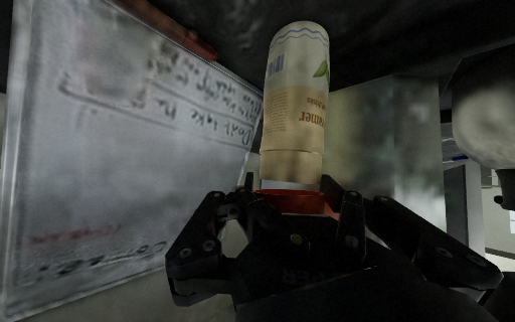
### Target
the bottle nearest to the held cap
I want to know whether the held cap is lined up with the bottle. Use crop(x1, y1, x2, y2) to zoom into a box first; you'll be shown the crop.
crop(230, 140, 390, 300)
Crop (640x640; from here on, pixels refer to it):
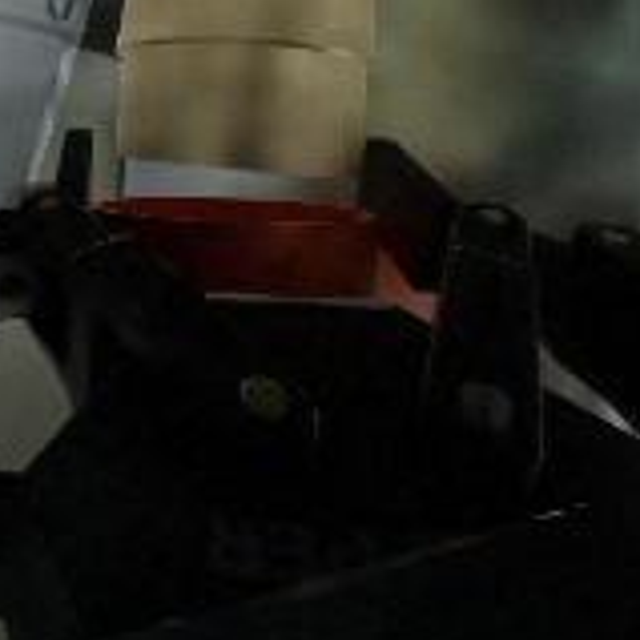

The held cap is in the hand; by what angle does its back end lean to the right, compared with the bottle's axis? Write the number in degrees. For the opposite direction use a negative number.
4

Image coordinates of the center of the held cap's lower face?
(227, 206)

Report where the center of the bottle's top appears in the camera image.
(231, 165)

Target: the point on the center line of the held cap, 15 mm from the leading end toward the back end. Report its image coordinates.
(227, 264)

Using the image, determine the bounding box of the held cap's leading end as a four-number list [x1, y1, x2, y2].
[88, 196, 379, 223]

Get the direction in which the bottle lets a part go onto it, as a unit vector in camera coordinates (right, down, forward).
[0.08, -0.99, 0.09]

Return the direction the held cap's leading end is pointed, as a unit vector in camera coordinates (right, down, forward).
[0.02, -0.99, 0.11]

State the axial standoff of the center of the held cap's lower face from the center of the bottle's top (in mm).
11

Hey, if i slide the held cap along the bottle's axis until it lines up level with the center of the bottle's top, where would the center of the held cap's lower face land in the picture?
(229, 166)

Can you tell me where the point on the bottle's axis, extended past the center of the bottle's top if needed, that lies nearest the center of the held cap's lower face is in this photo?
(229, 202)

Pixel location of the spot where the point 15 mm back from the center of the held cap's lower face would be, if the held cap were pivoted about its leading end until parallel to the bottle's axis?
(223, 264)
